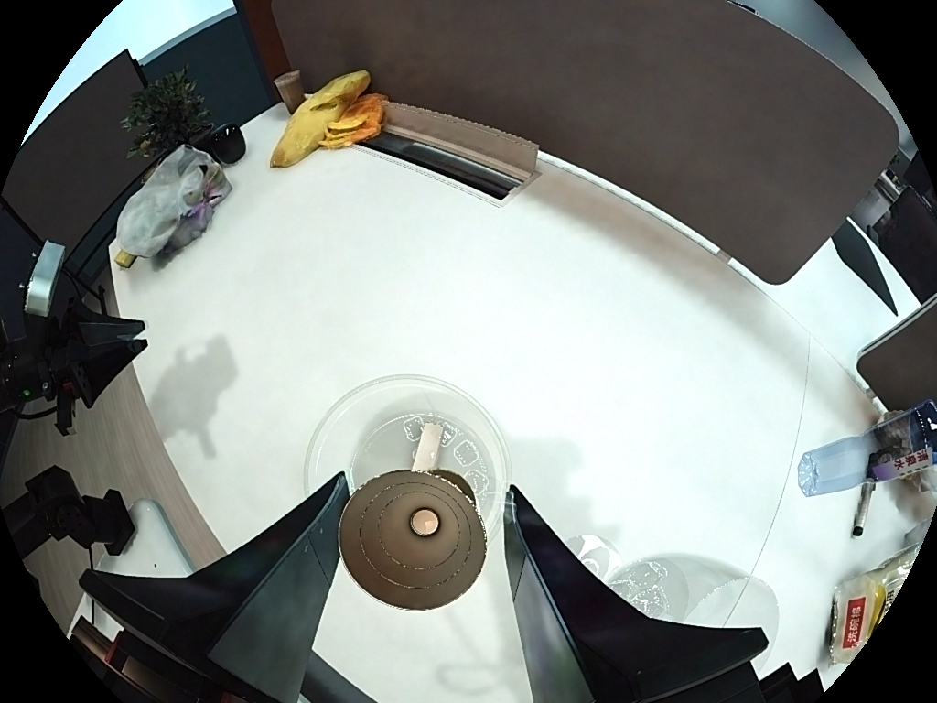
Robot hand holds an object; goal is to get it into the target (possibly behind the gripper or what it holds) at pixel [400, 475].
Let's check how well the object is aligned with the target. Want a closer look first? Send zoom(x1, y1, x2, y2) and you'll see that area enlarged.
zoom(170, 233, 640, 703)
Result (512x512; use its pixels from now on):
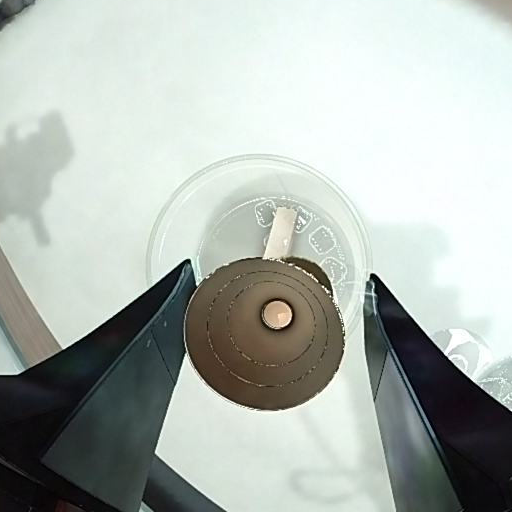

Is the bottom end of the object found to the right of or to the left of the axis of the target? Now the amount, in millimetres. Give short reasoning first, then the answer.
Leading end at (289, 297), target at (251, 264)
Gap along the axis ≈ 10.8 mm
Pushed straight in, it lands at (291, 297)
Its miss has a component of 40.9 px to the right
Scale that way ≈ 1.58 px/mm
Offset = 40.9 / 1.58 = 25.9 mm
Answer: 25.9 mm right

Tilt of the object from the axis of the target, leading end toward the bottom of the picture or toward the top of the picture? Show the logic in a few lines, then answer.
Leading end at (289, 297)
50 mm back along its center line: (283, 307)
If it were straight, that would be at (275, 298)
The difference has a component of 8.0 px toward the bottom of the picture
At about 2.11 px/mm, that's 8.0 / 2.11 = 3.8 mm
Its rear end leans asin(3.8 / 50) = 4° that way, so its leading end points toward the top of the picture
Answer: Up

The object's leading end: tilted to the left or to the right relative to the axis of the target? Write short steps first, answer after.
Leading end at (289, 297)
50 mm back along its center line: (283, 307)
If it were straight, that would be at (275, 298)
The difference has a component of 7.2 px to the right
At about 2.17 px/mm, that's 7.2 / 2.17 = 3.3 mm
Its rear end leans asin(3.3 / 50) = 4° that way, so its leading end points to the left
Answer: Left

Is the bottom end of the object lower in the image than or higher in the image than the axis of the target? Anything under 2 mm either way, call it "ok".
Lower

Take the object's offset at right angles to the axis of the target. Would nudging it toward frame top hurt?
No

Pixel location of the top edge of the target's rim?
(257, 158)

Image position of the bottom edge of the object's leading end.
(289, 340)

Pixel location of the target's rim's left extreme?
(150, 256)

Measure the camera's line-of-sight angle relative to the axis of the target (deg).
14

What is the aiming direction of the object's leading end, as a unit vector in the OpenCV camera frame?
[-0.04, 0.36, 0.93]

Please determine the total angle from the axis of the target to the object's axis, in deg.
6
